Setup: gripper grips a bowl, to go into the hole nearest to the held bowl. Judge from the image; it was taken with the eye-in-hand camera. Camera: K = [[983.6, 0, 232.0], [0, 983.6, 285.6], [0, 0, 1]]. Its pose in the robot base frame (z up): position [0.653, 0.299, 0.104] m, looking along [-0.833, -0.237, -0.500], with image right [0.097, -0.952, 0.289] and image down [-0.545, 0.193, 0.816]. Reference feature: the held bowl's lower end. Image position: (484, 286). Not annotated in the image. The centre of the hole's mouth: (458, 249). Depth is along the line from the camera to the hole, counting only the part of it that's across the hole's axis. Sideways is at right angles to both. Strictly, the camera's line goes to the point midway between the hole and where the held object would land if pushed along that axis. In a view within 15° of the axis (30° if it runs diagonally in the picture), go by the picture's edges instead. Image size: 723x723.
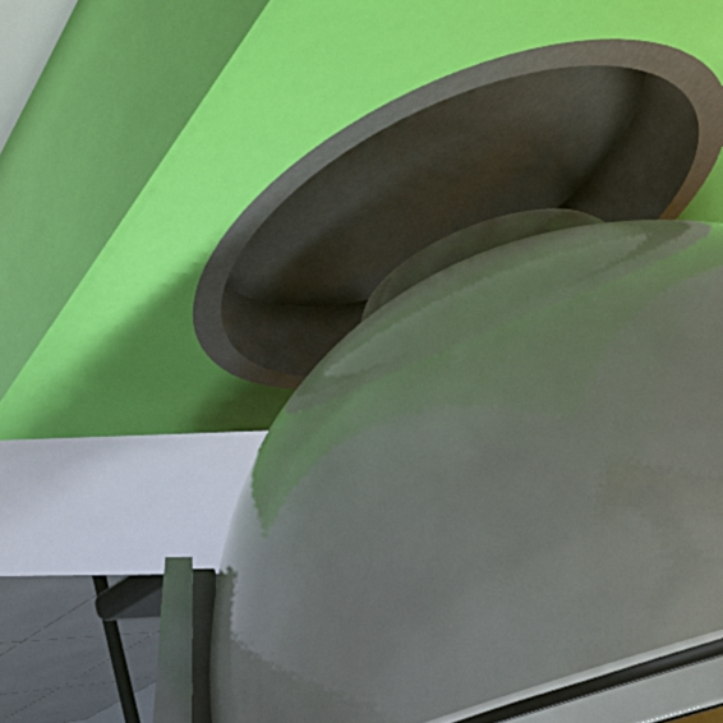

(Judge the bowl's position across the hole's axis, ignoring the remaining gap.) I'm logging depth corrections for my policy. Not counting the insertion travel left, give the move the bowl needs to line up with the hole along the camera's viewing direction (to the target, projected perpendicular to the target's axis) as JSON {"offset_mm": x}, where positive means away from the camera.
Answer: {"offset_mm": -9}
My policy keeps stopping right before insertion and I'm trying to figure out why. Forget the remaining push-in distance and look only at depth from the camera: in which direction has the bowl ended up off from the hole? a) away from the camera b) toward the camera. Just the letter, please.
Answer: a
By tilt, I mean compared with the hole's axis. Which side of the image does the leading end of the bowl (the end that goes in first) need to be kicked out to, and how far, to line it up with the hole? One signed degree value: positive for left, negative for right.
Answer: 3°
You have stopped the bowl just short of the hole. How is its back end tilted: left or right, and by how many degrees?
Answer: Left, 3°
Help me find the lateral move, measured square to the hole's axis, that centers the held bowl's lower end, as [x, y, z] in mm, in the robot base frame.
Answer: [7.0, 5.4, 0.0]
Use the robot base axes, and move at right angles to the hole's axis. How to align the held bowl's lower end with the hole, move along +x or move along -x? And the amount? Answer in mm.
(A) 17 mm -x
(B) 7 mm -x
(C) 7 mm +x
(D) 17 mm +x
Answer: C
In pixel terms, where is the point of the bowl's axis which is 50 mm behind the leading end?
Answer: (620, 603)
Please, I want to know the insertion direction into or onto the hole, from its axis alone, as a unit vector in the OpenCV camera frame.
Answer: [-0.29, -0.82, 0.50]
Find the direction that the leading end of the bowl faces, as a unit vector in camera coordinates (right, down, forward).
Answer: [-0.23, -0.83, 0.50]
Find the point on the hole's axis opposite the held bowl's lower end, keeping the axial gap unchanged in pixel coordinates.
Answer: (467, 267)
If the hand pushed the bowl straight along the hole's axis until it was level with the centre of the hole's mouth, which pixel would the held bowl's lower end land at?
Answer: (475, 269)
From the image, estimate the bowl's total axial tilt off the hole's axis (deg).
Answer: 4°
